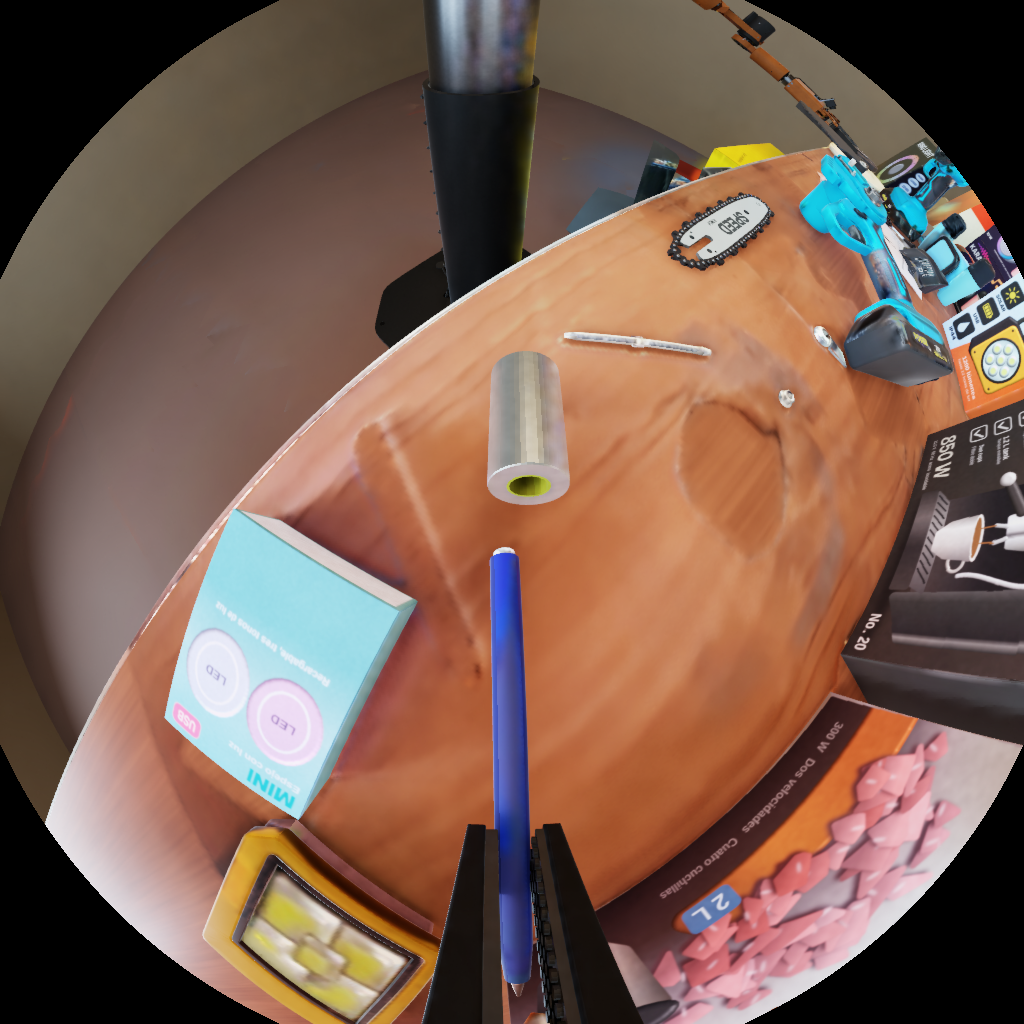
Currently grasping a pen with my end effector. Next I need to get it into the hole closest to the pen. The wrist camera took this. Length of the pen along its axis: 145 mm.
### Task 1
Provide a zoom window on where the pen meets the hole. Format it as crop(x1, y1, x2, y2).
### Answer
crop(420, 450, 630, 660)
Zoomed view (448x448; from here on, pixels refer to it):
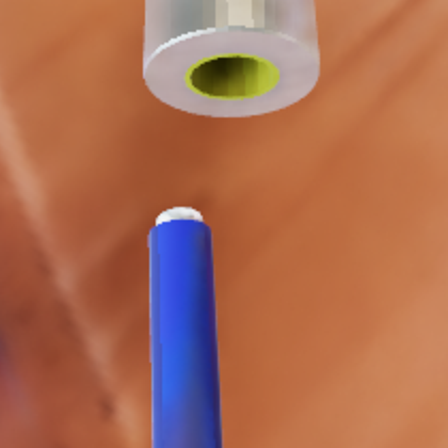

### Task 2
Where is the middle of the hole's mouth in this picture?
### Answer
[232, 77]

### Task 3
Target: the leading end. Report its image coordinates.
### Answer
[179, 218]

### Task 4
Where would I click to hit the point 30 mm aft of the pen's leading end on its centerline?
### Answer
[185, 413]

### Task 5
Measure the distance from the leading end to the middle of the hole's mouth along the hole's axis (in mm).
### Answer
22.0 mm

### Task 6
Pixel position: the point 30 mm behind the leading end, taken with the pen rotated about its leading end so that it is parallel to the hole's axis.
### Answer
[179, 418]

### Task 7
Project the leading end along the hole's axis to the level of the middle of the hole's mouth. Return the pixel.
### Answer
[180, 89]

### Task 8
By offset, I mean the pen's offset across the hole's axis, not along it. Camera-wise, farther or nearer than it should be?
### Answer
Farther

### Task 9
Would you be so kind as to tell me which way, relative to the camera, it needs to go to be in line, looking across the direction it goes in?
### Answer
Toward the camera

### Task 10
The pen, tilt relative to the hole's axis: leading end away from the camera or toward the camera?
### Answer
Away

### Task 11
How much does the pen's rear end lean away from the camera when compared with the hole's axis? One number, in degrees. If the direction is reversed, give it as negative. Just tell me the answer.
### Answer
-7

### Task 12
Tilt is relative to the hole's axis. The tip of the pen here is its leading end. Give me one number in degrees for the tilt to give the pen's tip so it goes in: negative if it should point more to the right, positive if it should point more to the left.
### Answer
-2°

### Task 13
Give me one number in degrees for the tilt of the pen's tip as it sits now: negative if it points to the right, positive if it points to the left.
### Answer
+2°
